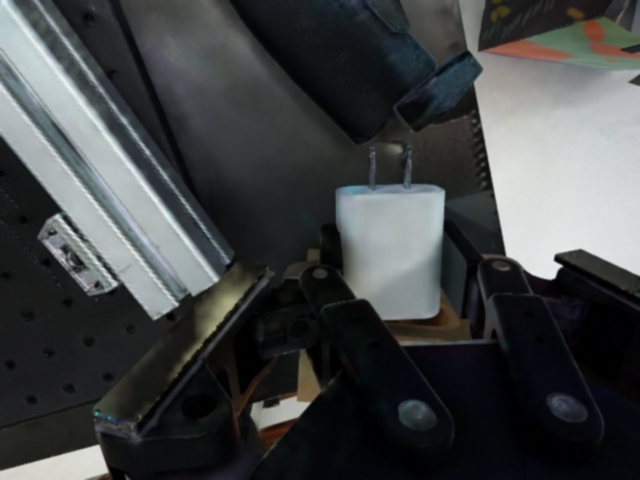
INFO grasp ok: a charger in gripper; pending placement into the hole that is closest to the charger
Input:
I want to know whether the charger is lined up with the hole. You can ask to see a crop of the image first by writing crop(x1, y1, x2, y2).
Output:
crop(240, 30, 600, 390)
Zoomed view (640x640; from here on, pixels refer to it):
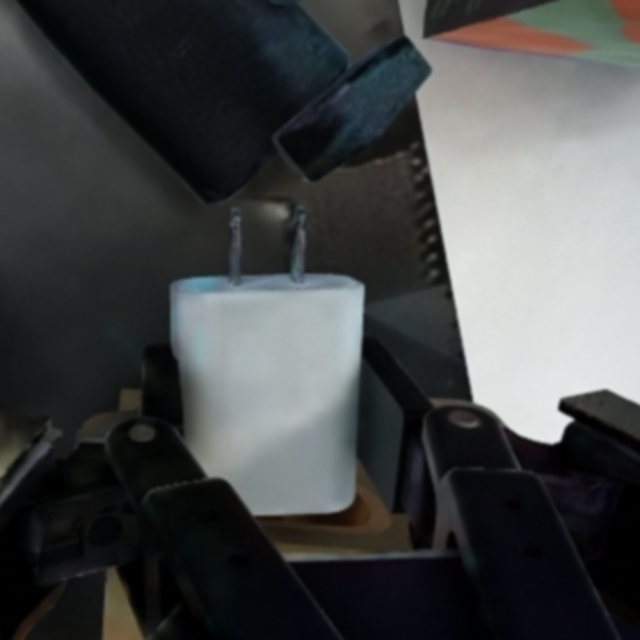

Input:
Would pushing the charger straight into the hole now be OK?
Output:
Not yet. Swing the charger's rear end 7.9° right, pivoting on its leading end. Move the charger 5 mm right and 11 mm farther from the camera. Then guide it straight in.

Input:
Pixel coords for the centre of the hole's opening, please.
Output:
(283, 497)

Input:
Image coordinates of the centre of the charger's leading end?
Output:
(262, 494)

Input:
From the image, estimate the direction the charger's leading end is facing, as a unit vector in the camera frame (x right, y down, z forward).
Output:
[0.03, 0.97, 0.26]

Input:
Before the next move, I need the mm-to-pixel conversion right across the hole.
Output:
4.3

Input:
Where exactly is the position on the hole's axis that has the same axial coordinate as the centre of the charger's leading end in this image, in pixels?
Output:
(286, 479)
